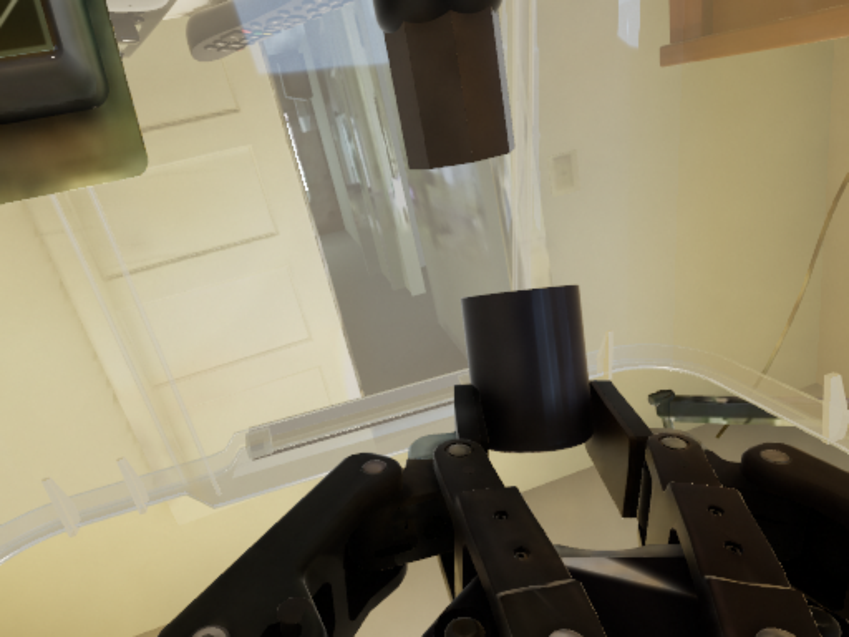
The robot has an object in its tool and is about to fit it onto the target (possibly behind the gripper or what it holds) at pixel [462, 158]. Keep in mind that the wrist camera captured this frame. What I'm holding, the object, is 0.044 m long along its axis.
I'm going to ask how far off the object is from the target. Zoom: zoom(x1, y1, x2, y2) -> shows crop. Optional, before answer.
zoom(250, 30, 730, 510)
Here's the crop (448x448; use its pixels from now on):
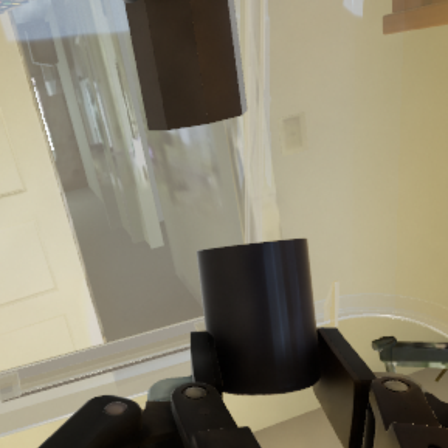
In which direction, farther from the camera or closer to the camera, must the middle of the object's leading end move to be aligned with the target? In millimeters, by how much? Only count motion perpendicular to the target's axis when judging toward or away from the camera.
Hard to tell from this view: probably between 13.0 mm closer and 4.0 mm farther. I'd look again from closer, or from another side.
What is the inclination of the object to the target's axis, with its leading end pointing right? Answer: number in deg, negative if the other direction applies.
+2
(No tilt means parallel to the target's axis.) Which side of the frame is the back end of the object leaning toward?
Left
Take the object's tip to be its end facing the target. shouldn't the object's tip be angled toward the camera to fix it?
yes
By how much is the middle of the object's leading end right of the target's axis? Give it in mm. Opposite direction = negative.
+10.1
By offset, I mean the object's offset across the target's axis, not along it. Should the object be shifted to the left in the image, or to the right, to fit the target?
It should be shifted to the left.
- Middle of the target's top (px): (198, 120)
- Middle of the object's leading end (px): (250, 244)
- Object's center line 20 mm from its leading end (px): (257, 307)
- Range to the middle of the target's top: 15.7 cm
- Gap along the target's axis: 40.5 mm
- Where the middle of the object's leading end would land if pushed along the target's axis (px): (233, 113)
